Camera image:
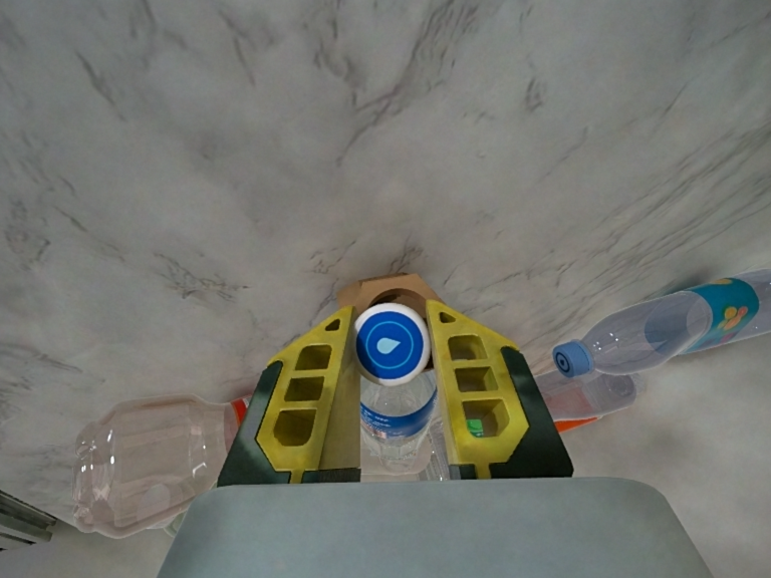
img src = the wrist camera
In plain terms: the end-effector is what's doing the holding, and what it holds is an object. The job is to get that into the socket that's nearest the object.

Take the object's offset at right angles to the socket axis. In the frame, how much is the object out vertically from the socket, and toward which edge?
10.3 mm, toward the bottom edge
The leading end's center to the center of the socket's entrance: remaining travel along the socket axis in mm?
Can't tell exactly from nearly end-on: about 0 to 12 mm. A side view would settle it.
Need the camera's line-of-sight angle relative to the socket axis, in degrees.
15 degrees
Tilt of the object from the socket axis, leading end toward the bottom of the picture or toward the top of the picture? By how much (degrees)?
Up, 15 degrees
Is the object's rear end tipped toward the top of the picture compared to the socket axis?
No
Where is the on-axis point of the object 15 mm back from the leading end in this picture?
(389, 344)
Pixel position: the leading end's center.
(391, 341)
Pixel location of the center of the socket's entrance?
(400, 322)
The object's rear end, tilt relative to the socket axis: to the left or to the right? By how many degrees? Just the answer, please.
Left, 8 degrees
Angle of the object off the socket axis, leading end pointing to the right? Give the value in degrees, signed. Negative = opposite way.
8
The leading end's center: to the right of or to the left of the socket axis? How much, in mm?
Left, 5.1 mm
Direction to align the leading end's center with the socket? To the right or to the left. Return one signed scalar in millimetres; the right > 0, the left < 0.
5.1
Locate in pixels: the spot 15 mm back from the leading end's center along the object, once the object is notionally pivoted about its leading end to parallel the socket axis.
(395, 334)
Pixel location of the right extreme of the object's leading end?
(429, 342)
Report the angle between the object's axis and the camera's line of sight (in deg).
6 degrees
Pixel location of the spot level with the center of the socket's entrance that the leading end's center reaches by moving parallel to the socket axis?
(389, 345)
